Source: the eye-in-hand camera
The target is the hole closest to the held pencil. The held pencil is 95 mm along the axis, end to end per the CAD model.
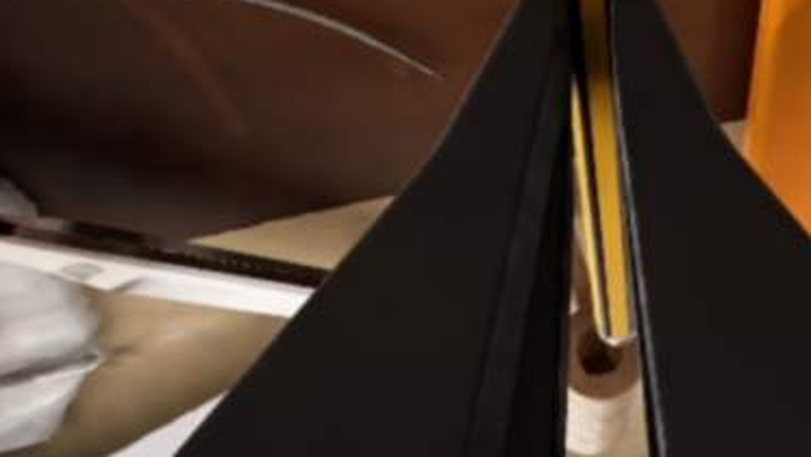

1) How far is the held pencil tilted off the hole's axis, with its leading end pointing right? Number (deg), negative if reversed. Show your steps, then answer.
Leading end at (617, 329)
50 mm back along its center line: (601, 136)
If it were straight, that would be at (653, 152)
The difference has a component of 53.9 px left
At about 7.93 px/mm, that's 53.9 / 7.93 = 6.8 mm
Its tail end leans asin(6.8 / 50) = 8° that way, so its leading end points right
Answer: 8

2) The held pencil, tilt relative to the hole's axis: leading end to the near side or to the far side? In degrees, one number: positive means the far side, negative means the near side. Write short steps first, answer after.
If it were straight, the held pencil would be seen about 24° from end-on
It's seen about 26° from end-on
Its tail end leans 26 - 24 = 2° to the far side, so its leading end points to the near side
Answer: -2
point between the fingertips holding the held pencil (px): (590, 3)
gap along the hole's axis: 8.6 mm
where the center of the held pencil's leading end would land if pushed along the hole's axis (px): (613, 352)
